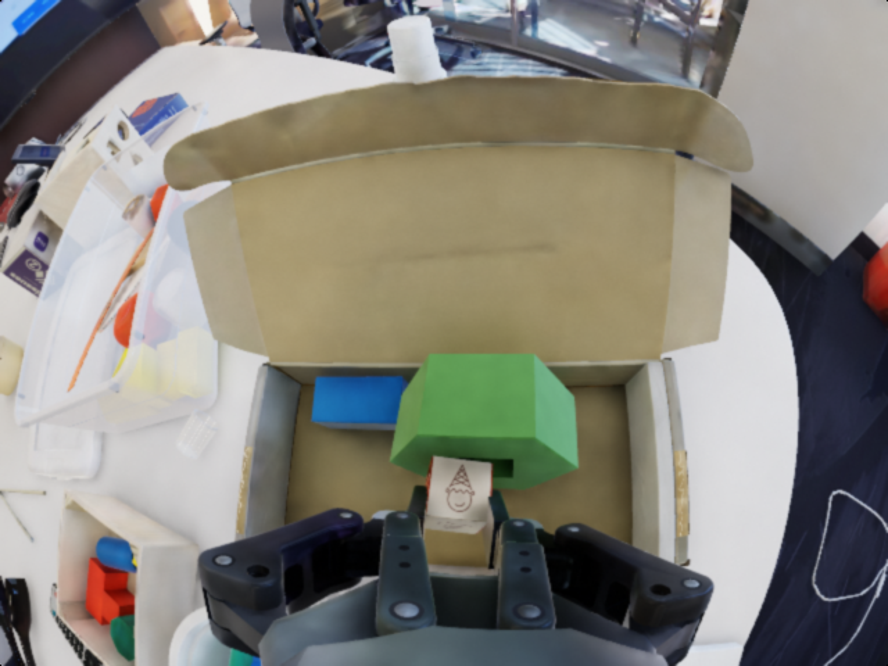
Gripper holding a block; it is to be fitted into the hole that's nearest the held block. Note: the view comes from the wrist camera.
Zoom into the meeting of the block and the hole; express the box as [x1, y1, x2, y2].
[380, 380, 560, 560]
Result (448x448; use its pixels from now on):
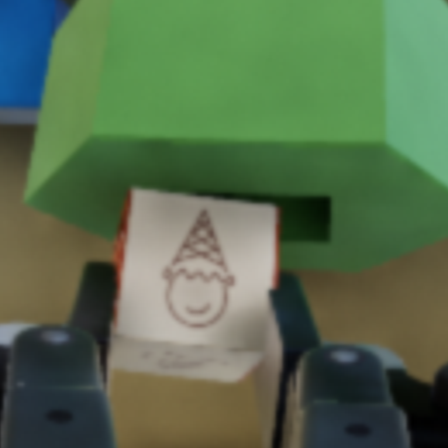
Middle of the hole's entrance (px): [252, 219]
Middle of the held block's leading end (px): [193, 223]
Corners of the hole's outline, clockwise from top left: [164, 190], [331, 195], [329, 242], [185, 237]
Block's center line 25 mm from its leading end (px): [182, 348]
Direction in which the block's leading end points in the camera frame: [0.10, -0.75, 0.65]
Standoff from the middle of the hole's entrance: 2.4 mm
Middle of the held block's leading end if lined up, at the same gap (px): [251, 230]
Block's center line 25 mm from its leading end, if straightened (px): [180, 350]
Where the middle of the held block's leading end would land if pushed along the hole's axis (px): [194, 211]

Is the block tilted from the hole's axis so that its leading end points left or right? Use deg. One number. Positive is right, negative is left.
-1

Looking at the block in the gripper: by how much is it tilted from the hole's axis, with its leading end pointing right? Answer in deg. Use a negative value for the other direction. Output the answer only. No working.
-1

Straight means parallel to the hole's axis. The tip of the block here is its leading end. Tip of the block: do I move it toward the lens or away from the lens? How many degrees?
Toward the lens, 4°

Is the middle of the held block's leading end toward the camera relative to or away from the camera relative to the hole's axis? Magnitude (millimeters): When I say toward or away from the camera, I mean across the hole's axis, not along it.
Hard to tell from this view: somewhere between 4.0 mm toward and 6.0 mm away. A closer look or another angle would help.

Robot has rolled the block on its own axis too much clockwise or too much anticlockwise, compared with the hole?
clockwise

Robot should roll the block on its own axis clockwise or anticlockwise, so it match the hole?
anticlockwise
